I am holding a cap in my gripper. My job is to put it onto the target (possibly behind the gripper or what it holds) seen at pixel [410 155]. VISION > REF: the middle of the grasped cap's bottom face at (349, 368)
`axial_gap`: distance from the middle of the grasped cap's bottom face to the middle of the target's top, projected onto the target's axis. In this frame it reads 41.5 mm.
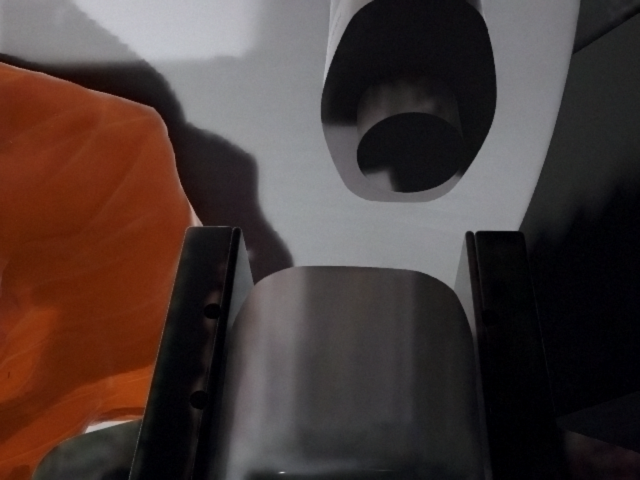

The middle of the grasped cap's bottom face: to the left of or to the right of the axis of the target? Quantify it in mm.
9.5 mm left
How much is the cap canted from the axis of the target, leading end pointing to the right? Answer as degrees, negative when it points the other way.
0
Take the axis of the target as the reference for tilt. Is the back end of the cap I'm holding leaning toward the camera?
No.
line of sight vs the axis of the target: 41°
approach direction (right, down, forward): [0.05, -0.74, 0.67]
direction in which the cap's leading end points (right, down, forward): [0.04, -0.79, 0.61]
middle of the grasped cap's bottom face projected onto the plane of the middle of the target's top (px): (353, 156)
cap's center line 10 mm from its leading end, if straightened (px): (347, 441)
